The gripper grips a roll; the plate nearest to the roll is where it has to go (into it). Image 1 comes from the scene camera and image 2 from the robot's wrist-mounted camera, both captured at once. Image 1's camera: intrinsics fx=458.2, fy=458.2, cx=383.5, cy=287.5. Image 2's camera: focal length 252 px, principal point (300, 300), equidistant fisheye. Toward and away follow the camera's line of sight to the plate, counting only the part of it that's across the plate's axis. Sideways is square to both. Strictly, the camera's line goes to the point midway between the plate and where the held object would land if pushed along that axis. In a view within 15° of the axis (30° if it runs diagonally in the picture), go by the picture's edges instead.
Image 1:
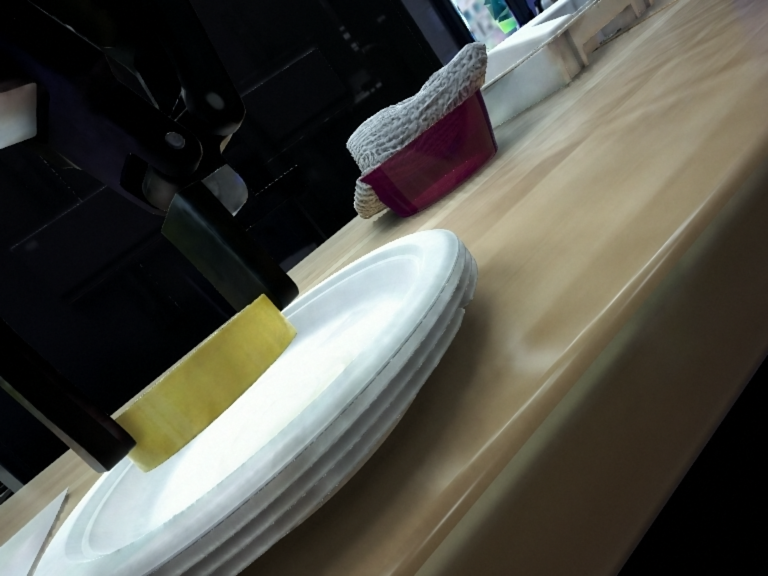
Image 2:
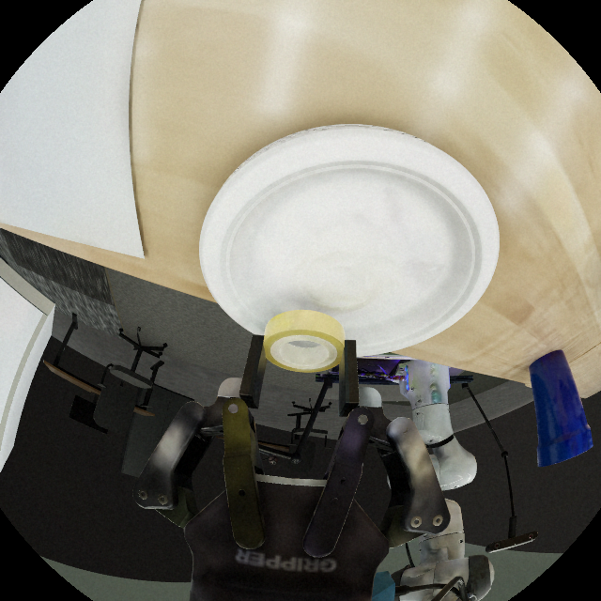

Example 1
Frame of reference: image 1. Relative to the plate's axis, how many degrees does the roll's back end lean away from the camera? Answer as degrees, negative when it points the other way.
5
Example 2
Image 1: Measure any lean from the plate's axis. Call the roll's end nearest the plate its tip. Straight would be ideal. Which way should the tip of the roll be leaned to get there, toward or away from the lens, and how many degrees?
Away from the lens, 5°
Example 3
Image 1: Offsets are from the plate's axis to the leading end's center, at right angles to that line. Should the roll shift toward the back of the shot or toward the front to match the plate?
Toward the back
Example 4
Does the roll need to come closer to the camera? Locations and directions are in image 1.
No.
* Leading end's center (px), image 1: (225, 394)
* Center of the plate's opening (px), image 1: (259, 367)
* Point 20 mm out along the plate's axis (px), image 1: (218, 321)
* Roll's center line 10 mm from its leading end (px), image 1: (196, 365)
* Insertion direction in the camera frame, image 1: [0.59, 0.77, 0.24]
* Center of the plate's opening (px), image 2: (355, 291)
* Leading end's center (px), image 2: (304, 335)
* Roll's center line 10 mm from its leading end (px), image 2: (303, 349)
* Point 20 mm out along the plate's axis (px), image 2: (357, 326)
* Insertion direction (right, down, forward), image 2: [0.08, -0.79, 0.61]
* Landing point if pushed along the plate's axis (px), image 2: (305, 323)
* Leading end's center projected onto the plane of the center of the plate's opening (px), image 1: (247, 418)
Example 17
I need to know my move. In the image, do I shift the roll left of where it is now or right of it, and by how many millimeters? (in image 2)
Right of it, 26.5 mm
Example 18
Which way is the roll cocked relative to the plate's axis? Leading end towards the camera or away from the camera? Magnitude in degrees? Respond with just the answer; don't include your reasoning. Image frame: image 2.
5 degrees away
